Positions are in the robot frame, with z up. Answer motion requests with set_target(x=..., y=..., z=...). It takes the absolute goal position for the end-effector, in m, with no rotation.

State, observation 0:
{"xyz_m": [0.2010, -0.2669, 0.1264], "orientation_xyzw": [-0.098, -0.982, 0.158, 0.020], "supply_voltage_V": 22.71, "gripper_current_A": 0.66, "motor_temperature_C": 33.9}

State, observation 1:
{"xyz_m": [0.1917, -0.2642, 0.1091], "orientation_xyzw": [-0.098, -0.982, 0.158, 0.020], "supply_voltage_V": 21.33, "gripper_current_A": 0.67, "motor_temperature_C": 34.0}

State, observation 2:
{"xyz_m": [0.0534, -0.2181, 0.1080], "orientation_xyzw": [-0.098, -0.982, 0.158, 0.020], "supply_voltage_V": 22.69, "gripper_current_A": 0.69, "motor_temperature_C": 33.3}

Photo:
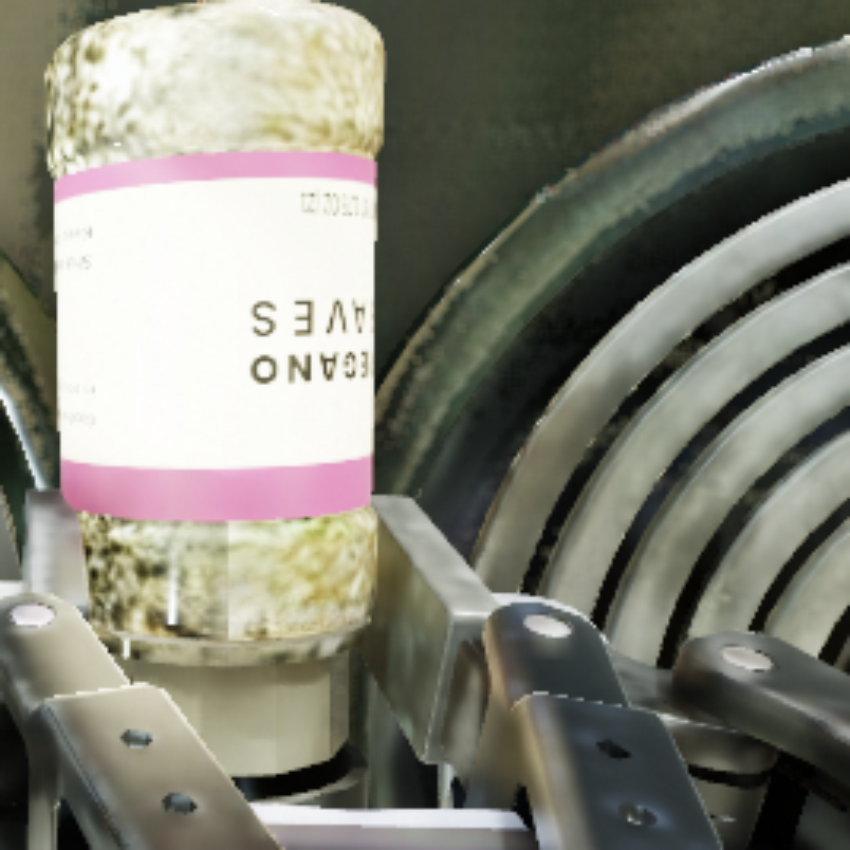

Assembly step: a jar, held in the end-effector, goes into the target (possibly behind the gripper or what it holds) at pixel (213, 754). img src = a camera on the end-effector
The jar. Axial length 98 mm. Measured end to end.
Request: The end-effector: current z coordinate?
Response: 0.1080 m
